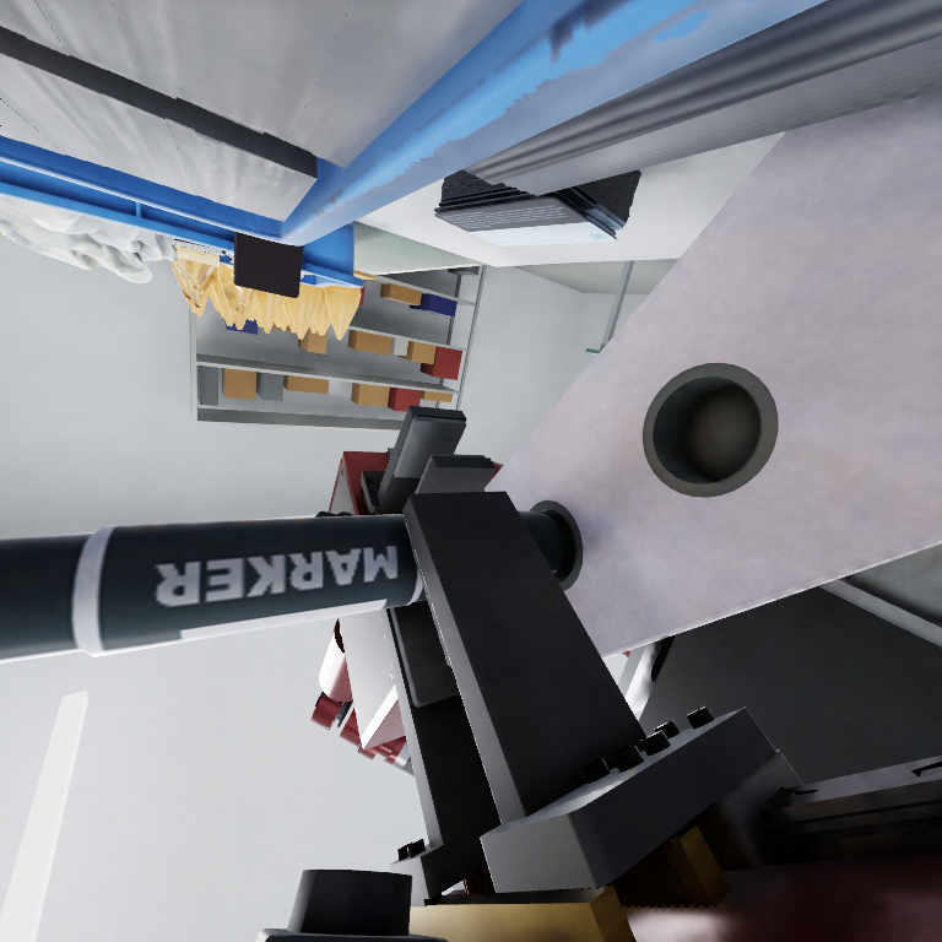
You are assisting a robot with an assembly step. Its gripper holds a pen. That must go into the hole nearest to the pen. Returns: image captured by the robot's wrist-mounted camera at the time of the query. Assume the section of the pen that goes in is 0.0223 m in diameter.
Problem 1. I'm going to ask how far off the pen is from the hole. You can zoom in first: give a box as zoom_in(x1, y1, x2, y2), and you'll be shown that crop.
zoom_in(290, 320, 670, 700)
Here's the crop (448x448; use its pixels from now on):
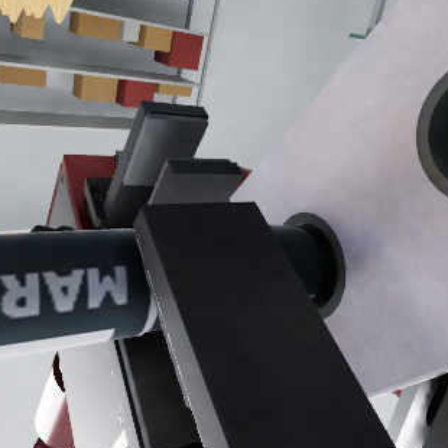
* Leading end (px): (295, 265)
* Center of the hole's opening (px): (306, 265)
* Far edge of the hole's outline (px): (279, 268)
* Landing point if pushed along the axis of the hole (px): (301, 264)
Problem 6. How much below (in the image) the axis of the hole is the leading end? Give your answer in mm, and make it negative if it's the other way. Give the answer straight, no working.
0
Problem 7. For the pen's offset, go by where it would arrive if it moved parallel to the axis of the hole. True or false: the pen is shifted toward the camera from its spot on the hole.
False
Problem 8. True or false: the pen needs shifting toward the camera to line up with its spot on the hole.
True
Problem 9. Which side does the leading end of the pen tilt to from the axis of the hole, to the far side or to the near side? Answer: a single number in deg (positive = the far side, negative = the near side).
1
